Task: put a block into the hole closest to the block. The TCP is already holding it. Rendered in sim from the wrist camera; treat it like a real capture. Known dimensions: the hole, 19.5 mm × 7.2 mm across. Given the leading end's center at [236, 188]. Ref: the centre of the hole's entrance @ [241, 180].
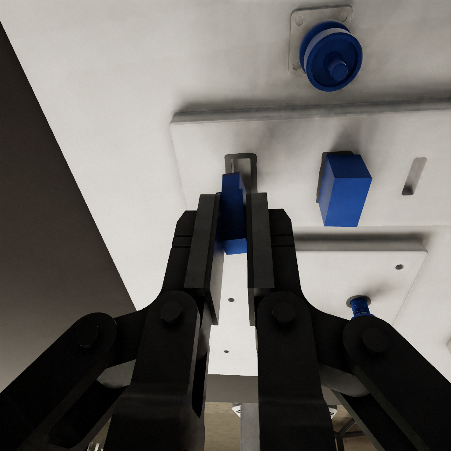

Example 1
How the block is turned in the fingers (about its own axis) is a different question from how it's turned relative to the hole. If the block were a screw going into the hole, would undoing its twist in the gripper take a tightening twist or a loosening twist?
It would take a tightening twist of 11 degrees.
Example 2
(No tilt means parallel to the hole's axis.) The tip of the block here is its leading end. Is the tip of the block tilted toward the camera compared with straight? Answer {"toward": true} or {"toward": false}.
{"toward": true}
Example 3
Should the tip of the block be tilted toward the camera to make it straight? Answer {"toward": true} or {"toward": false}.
{"toward": false}
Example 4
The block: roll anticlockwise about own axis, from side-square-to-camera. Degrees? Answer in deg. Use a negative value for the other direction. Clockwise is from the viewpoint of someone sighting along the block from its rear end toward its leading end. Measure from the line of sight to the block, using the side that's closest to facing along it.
15
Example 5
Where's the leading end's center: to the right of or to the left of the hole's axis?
Left
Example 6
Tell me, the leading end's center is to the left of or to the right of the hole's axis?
Left
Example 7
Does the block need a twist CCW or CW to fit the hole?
It needs a 10° twist CW.
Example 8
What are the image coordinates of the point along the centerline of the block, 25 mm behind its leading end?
[235, 244]
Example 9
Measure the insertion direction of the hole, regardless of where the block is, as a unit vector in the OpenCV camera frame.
[0.08, -0.66, 0.75]
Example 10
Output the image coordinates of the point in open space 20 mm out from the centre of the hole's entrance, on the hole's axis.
[239, 212]
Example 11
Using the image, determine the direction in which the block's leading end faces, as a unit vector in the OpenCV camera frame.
[0.04, -0.82, 0.57]
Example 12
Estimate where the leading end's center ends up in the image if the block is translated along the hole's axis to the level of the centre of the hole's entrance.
[237, 180]
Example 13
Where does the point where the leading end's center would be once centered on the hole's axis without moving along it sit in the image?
[241, 188]
